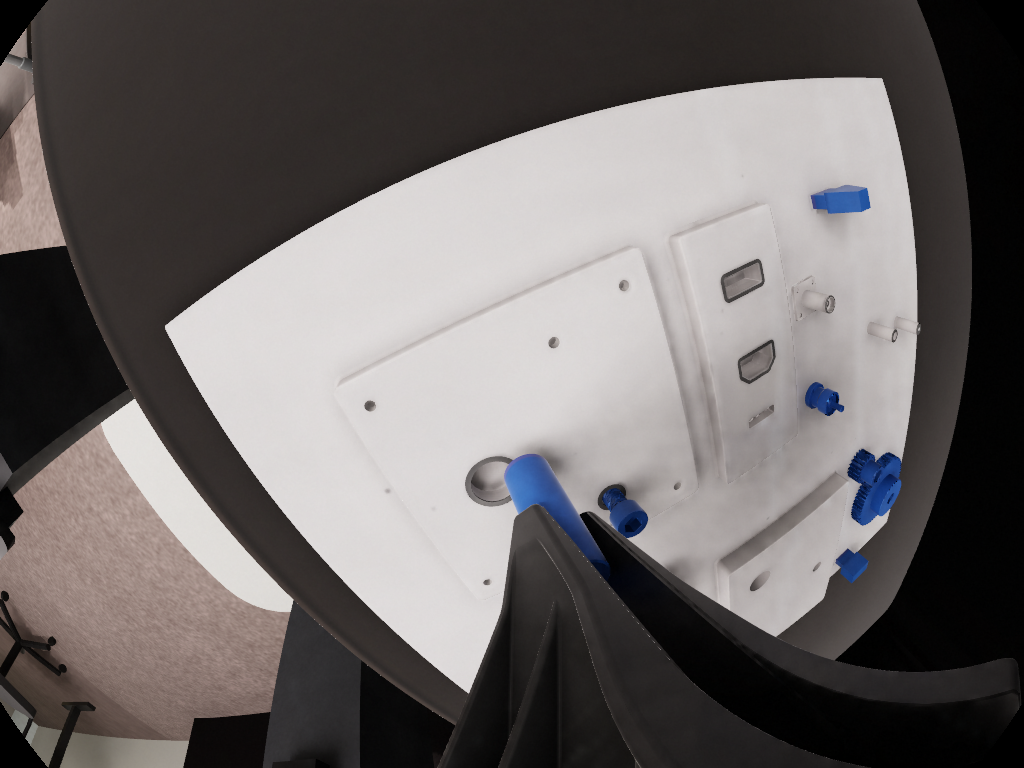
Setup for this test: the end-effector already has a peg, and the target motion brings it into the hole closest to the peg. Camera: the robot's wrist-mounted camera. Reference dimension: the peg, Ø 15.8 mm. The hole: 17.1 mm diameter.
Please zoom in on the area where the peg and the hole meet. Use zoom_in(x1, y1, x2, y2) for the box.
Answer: zoom_in(420, 360, 600, 540)
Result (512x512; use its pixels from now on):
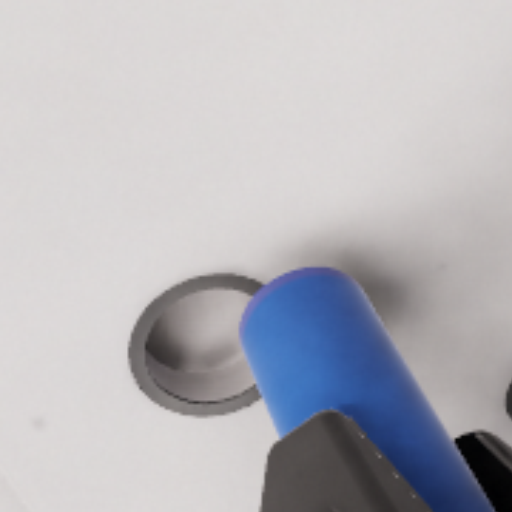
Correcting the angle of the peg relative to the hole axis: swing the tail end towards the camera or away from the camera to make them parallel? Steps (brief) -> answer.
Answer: If it were straight, the peg would be seen about 35° from end-on
It's seen about 39° from end-on
Its tail end leans 39 - 35 = 4° away from the camera, so its leading end points towards the camera
Answer: towards
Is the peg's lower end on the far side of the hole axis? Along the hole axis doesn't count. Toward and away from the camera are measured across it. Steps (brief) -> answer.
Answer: Leading end at (303, 320), hole at (213, 348)
Gap along the axis ≈ 7.1 mm
Pushed straight in, it lands at (288, 291)
Its miss has a component of 24.9 px towards the camera
Scale that way ≈ 6.71 px/mm
Offset = 24.9 / 6.71 = 3.7 mm
Answer: no
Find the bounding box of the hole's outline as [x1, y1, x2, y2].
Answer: [144, 289, 280, 404]
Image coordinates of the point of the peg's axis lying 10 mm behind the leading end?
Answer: (328, 371)
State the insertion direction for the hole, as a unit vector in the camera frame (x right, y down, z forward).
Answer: [-0.21, -0.32, 0.92]
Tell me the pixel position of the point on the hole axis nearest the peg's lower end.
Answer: (223, 379)
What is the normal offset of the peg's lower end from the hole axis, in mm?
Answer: 11.9
